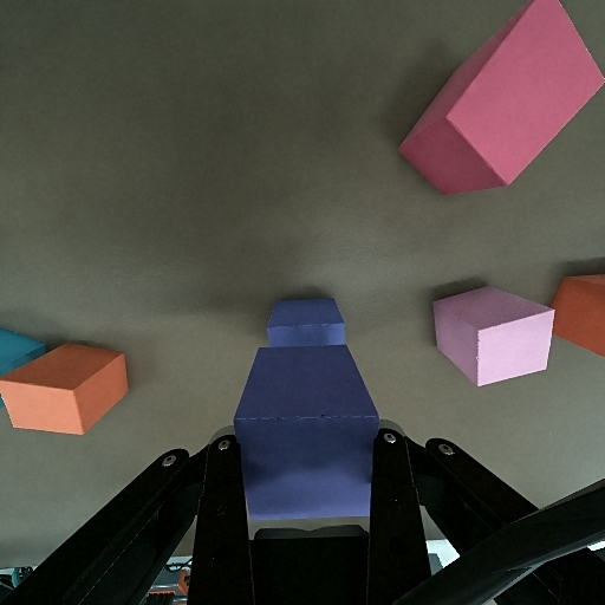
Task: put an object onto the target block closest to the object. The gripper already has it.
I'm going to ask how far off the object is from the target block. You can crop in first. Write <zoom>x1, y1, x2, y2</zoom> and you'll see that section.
<zoom>160, 270, 410, 520</zoom>
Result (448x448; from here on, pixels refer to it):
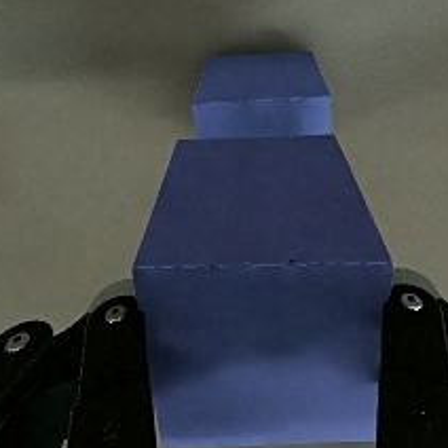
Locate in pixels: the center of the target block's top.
[266, 158]
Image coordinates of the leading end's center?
[259, 201]
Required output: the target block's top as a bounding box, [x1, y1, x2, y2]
[191, 95, 333, 213]
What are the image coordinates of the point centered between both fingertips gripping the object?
[261, 237]
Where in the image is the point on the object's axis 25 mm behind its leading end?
[261, 248]
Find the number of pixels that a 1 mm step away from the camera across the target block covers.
1.8
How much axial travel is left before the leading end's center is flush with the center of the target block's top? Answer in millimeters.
25 mm
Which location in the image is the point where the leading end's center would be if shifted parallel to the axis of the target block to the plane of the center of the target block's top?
[257, 161]
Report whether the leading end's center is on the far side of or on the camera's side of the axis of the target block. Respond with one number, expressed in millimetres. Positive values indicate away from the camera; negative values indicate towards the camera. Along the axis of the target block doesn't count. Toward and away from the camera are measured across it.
+2
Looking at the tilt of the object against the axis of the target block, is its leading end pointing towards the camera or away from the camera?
Away
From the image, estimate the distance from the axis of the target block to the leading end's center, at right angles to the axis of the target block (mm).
4
